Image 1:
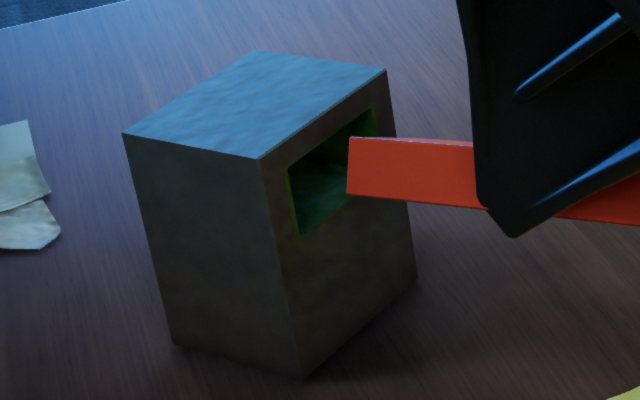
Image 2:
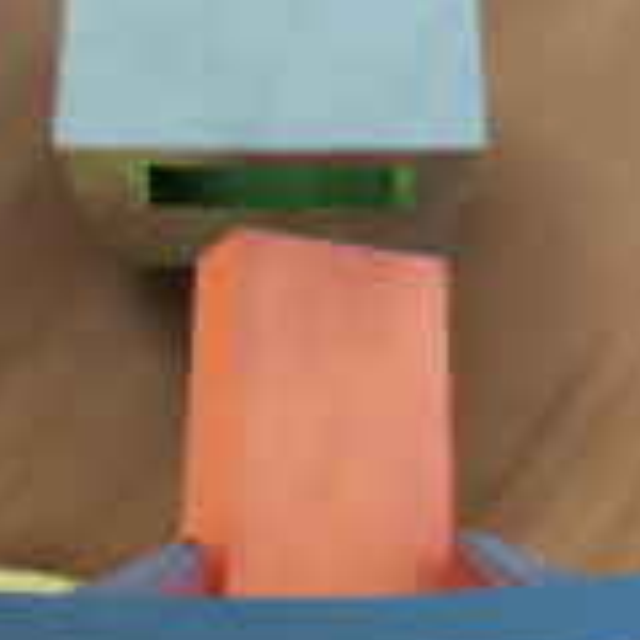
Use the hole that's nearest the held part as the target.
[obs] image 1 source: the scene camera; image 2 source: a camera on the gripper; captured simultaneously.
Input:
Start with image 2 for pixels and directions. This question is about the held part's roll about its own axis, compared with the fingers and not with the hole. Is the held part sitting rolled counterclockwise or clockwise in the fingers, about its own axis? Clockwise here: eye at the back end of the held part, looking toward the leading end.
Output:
clockwise
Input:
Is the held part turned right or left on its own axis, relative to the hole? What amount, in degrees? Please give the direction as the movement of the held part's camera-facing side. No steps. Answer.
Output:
right, 26°
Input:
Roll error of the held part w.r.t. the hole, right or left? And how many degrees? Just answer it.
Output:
right, 26°
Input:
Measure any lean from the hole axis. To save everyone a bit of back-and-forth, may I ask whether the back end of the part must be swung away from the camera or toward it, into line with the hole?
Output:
Away
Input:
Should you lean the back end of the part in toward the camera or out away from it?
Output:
away
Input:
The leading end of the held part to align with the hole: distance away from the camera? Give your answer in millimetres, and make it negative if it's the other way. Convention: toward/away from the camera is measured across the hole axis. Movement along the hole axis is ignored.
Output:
0
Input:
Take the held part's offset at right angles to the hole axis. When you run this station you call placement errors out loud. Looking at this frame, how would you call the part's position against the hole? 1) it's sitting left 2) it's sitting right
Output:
2
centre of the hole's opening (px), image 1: [336, 171]
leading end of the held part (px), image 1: [384, 165]
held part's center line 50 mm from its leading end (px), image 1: [568, 182]
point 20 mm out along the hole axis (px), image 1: [405, 185]
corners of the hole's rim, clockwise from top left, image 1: [286, 168], [370, 107], [381, 174], [300, 238]
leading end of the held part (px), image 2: [321, 259]
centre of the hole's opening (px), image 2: [270, 188]
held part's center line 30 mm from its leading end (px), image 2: [318, 492]
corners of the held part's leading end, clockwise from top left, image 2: [195, 257], [239, 225], [446, 259], [393, 288]
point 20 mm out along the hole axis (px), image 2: [268, 340]
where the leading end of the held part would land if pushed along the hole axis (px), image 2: [321, 188]
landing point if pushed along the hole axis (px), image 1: [351, 159]
